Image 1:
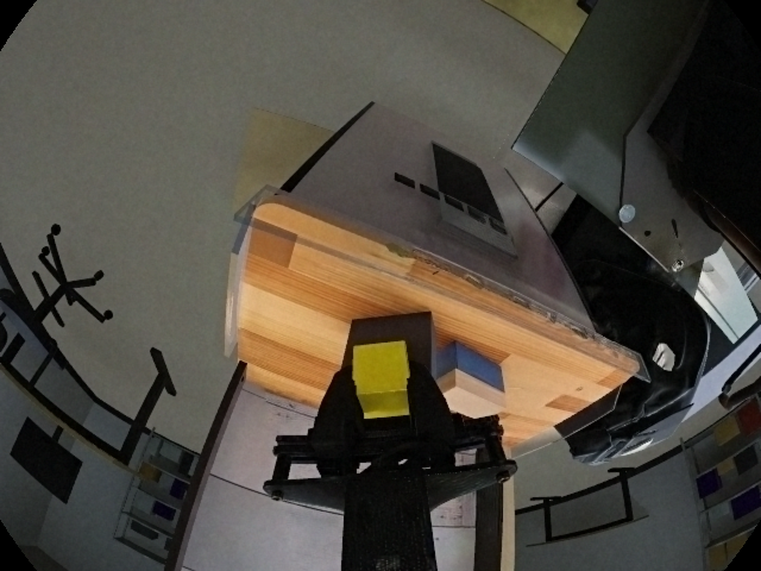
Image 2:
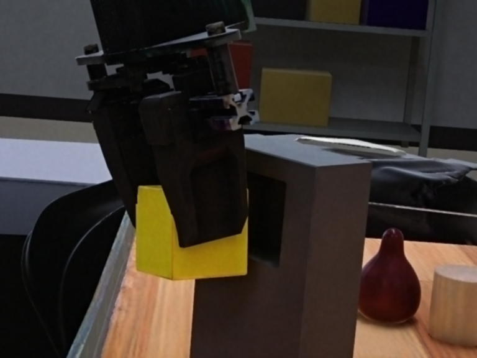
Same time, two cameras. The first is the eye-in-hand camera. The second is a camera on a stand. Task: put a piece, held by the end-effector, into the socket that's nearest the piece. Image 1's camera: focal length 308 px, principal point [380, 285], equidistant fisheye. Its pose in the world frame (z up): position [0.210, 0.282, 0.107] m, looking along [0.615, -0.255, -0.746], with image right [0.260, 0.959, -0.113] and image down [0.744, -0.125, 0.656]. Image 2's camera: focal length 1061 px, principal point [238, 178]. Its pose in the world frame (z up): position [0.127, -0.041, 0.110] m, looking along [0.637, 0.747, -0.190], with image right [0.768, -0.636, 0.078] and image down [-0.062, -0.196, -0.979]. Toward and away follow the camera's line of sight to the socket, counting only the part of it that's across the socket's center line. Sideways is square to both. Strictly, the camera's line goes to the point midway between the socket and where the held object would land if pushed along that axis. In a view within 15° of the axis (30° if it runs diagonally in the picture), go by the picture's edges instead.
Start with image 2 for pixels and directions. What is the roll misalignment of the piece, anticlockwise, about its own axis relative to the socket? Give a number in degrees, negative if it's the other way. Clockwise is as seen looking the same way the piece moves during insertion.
8

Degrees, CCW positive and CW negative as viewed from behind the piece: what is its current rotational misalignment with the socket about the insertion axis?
8°

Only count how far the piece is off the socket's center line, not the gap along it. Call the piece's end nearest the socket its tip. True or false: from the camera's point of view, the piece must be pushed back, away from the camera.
False

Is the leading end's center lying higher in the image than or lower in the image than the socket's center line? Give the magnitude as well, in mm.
3 mm lower

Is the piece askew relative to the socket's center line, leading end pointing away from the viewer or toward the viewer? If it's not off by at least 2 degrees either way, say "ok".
toward
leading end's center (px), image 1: [386, 393]
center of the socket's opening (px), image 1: [375, 406]
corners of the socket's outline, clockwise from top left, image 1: [356, 385], [401, 383], [397, 430], [348, 429]
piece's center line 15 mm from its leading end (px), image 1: [383, 380]
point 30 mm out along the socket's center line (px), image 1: [359, 380]
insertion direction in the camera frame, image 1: [0.26, 0.74, 0.62]
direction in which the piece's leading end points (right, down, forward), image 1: [0.12, 0.74, 0.66]
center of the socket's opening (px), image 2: [255, 216]
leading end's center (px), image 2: [227, 228]
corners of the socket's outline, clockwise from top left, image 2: [232, 166], [286, 182], [279, 269], [226, 249]
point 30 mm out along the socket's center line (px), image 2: [186, 224]
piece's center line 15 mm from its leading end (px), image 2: [189, 229]
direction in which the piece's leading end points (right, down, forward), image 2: [0.85, -0.02, 0.52]
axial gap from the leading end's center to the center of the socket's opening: 6 mm
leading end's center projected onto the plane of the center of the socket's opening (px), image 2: [240, 226]
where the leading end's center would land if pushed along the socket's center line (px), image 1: [389, 398]

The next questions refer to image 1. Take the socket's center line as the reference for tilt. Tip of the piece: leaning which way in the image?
Left
